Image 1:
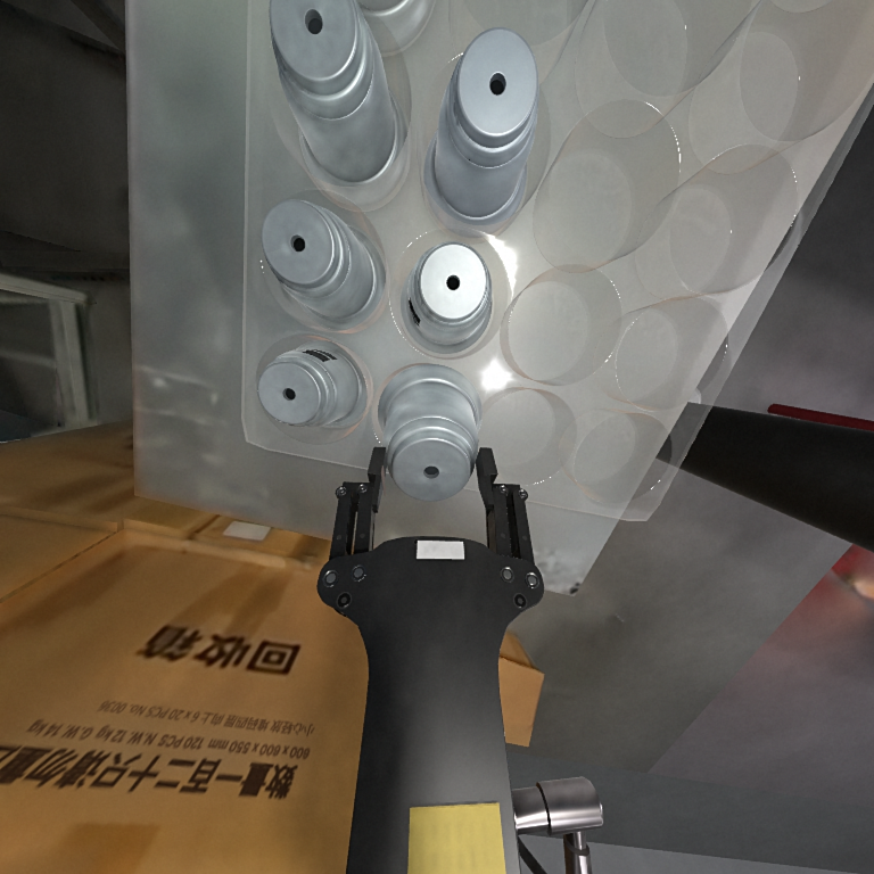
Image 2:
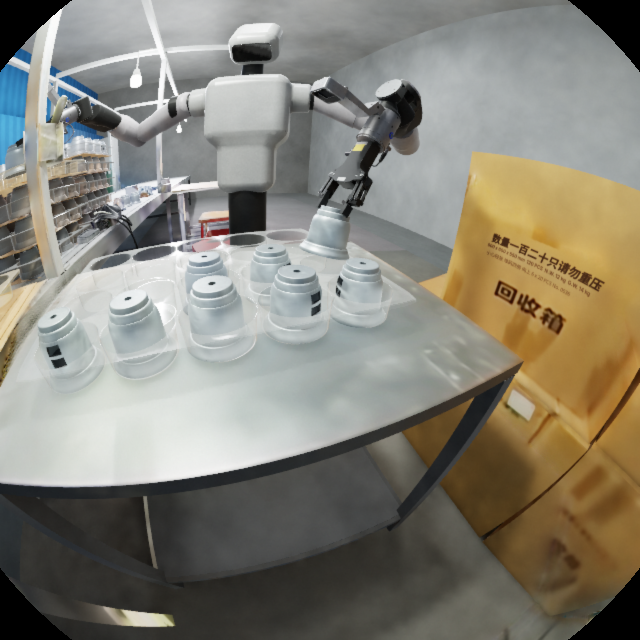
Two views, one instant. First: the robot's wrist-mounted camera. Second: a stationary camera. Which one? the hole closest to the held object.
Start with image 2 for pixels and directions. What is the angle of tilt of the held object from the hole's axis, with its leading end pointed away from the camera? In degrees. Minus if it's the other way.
-9
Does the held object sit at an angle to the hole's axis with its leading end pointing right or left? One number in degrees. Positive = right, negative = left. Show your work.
Leading end at [324, 252]
50 mm back along its center line: [330, 225]
If it were straight, that would be at [326, 225]
The difference has a component of 4.8 px right
At about 0.58 px/mm, that's 4.8 / 0.58 = 8.3 mm
Its back end leans asin(8.3 / 50) = 10° that way, so its leading end points left
Final answer: -10
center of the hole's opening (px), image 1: [423, 417]
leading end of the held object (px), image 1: [430, 415]
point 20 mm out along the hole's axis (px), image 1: [423, 421]
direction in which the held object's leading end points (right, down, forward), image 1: [-0.03, -0.50, 0.87]
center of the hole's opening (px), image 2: [328, 263]
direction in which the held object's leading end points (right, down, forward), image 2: [-0.23, 0.90, 0.38]
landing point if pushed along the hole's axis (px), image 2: [323, 262]
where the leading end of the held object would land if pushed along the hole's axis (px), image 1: [430, 411]
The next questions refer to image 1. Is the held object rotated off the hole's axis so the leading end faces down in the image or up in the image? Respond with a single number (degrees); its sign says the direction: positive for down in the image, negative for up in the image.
-13
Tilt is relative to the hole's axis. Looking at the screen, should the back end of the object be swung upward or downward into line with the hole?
upward
